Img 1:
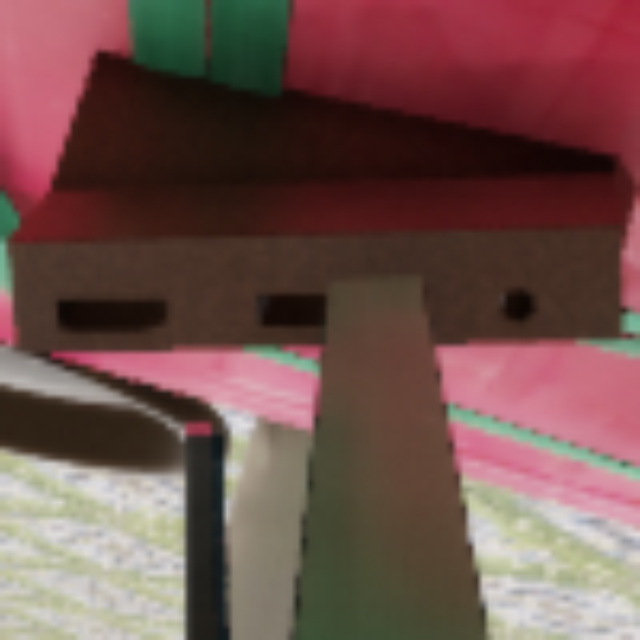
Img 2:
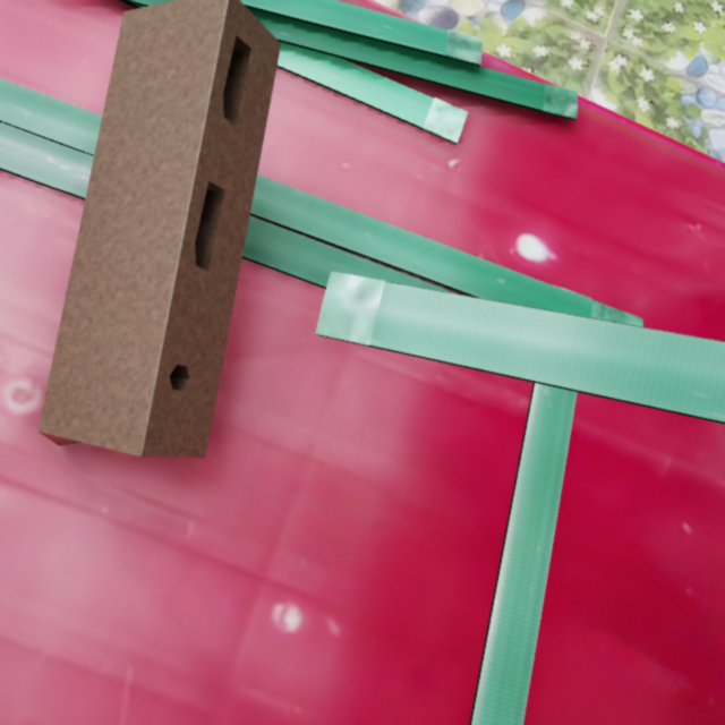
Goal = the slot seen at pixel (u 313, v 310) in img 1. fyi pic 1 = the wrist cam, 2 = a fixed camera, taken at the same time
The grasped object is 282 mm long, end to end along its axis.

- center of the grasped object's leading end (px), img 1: (375, 282)
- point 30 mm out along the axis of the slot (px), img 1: (295, 366)
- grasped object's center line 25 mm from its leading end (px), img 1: (376, 307)
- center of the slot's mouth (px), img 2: (208, 226)
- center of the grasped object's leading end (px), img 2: (323, 302)
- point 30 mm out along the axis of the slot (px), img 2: (313, 227)
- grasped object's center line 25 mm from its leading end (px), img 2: (423, 322)
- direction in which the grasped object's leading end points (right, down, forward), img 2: [-0.92, -0.21, 0.33]
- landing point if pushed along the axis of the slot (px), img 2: (233, 296)
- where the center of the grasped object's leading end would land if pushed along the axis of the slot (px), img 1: (386, 236)
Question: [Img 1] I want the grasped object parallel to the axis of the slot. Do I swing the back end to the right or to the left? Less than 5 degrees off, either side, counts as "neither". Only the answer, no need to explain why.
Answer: neither
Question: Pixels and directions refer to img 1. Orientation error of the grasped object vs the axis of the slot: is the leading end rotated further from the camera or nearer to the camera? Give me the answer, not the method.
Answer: further
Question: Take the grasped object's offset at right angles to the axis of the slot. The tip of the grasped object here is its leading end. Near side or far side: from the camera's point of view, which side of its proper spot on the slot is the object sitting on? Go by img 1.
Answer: Near side
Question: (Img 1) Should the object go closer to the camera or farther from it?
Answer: Farther
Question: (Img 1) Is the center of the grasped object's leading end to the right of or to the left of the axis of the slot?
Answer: right
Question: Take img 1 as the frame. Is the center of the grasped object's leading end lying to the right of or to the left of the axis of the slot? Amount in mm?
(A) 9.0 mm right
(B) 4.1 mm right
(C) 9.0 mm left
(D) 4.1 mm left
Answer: A
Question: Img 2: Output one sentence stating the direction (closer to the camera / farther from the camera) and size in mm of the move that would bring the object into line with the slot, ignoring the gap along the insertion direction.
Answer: Move it 9.7 mm closer to the camera.
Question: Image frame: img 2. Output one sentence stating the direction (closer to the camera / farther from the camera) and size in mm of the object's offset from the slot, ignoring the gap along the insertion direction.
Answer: The object is 9.7 mm farther from the camera.
